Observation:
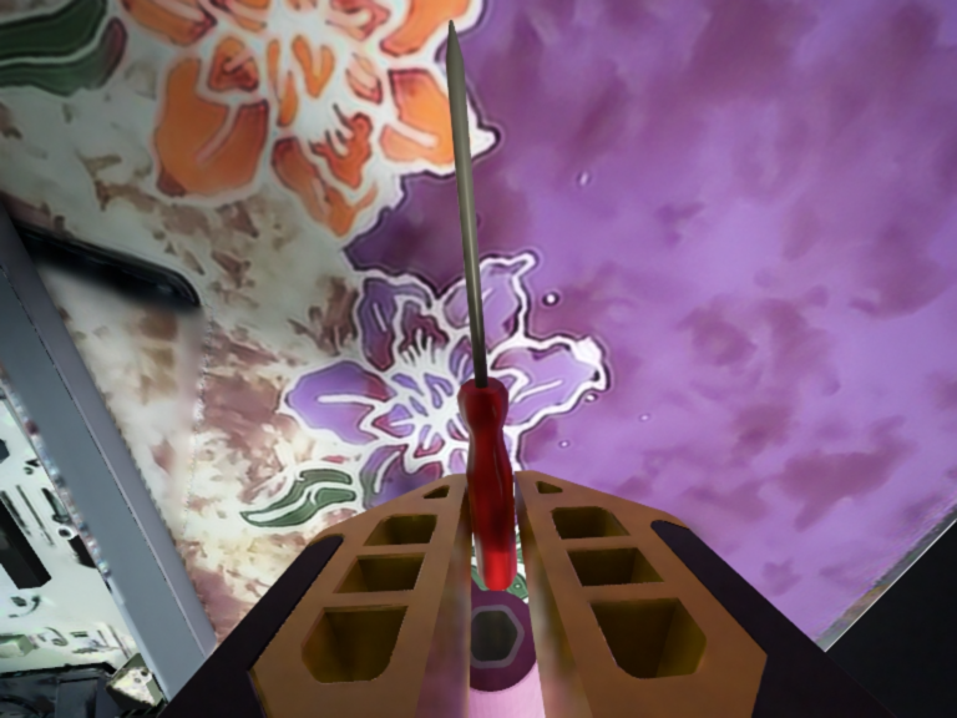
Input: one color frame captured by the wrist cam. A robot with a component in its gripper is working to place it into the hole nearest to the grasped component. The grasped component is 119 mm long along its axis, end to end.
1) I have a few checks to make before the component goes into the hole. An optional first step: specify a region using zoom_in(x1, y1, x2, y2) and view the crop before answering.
zoom_in(390, 438, 670, 718)
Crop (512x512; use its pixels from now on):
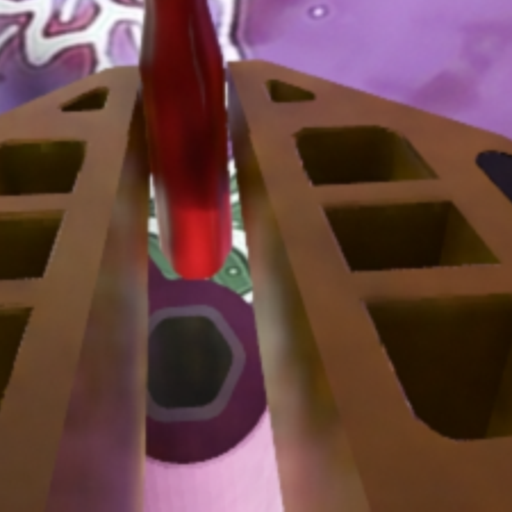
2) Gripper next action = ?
Swing the component's rear end 3 degrees away from the camera, pivoting on its leading end. Move the component 4 mm left and 1 mm toward the camera. Then guide it straight in.
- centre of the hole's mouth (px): [184, 359]
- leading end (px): [197, 257]
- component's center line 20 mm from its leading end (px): [188, 154]
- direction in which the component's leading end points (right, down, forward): [0.08, 0.93, 0.36]
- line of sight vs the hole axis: 35 degrees
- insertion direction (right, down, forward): [0.09, 0.95, 0.31]
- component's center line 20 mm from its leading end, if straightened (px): [186, 148]
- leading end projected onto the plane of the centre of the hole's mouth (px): [206, 347]
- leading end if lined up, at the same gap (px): [174, 269]
